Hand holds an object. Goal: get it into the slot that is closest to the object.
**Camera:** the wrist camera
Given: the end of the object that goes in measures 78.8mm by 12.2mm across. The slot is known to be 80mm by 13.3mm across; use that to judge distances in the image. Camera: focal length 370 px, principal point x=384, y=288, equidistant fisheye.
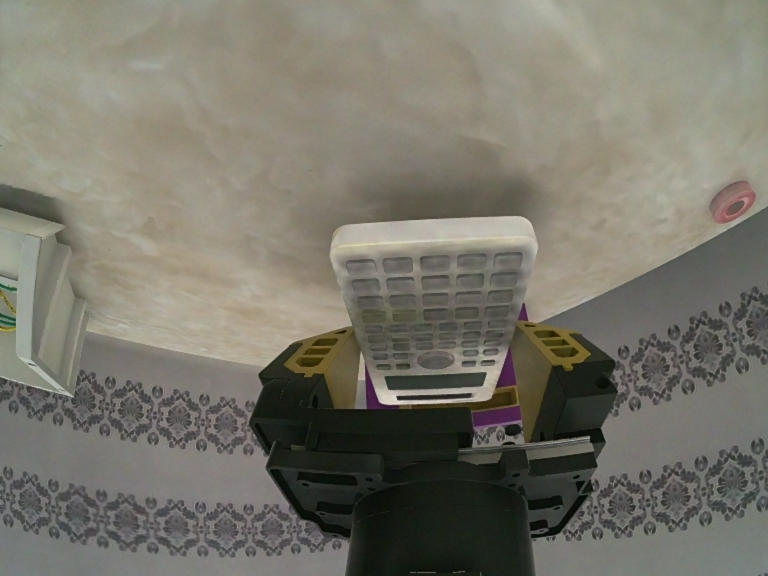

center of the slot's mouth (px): x=463, y=402
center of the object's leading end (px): x=435, y=396
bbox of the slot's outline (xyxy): [409, 387, 517, 417]
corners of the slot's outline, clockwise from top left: x=409, y=399, x=514, y=387, x=517, y=404, x=410, y=417
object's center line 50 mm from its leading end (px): x=435, y=367
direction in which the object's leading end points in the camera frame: [0.12, 0.60, 0.79]
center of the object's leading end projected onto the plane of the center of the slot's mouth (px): x=435, y=399
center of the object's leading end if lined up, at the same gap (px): x=465, y=400
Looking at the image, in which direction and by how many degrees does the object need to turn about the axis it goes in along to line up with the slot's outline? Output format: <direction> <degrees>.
counterclockwise 3.8
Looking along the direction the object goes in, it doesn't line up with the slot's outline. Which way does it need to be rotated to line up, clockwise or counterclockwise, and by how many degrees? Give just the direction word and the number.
counterclockwise 3.8
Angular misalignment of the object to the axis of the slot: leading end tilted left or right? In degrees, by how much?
left, 0.8°
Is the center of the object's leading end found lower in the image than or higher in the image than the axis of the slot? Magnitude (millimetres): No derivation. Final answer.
higher, 4.1 mm
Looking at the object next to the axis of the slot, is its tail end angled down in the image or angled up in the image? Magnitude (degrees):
up, 10.6°
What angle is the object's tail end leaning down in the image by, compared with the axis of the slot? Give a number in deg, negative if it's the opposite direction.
-10.6
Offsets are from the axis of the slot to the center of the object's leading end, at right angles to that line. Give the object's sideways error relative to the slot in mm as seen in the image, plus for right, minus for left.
-21.1 mm
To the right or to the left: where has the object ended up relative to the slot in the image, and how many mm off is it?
To the left, 21.1 mm
